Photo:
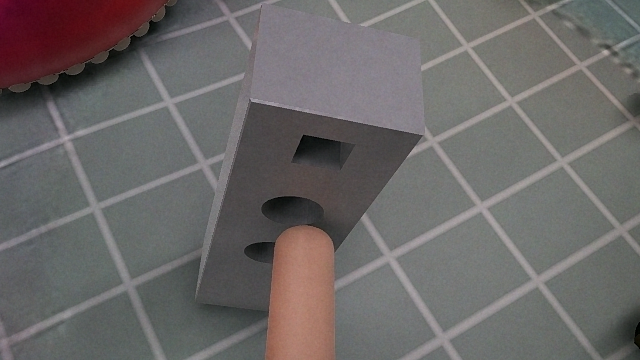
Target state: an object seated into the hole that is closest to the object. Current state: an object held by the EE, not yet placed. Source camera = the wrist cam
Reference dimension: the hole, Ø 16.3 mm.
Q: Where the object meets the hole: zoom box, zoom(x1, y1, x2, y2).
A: zoom(190, 130, 420, 360)
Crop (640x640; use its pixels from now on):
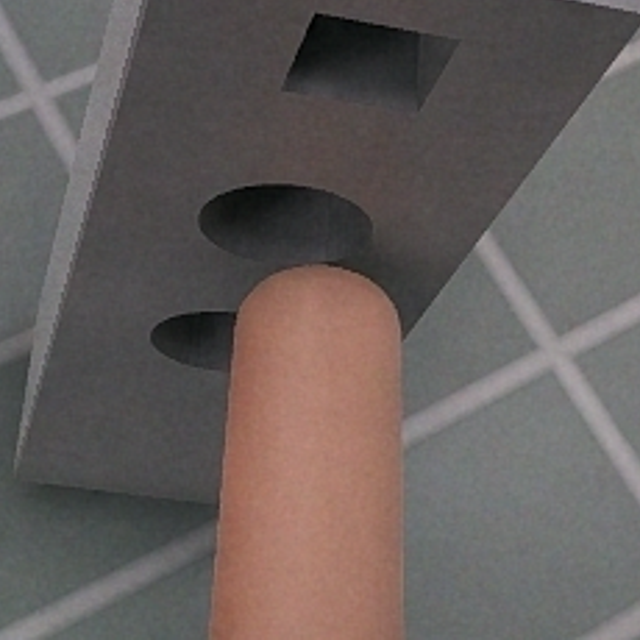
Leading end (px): (319, 304)
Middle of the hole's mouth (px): (285, 226)
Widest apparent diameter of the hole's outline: 175 px
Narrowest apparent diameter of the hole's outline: 80 px
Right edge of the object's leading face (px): (392, 308)
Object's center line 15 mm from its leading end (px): (314, 429)
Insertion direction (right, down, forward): [0.04, -0.86, 0.51]
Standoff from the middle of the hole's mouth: 4.1 mm
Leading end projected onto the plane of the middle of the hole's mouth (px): (321, 265)
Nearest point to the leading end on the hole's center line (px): (282, 266)
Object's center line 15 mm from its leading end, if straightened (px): (310, 453)
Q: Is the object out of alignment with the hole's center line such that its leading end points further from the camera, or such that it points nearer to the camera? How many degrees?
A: Further, 17°
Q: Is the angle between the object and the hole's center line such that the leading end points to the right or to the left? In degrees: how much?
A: Left, 1°
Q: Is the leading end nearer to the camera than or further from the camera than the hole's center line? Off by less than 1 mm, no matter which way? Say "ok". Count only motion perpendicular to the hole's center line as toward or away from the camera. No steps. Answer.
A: Further
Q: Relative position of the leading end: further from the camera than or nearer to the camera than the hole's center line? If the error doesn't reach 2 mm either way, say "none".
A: Further
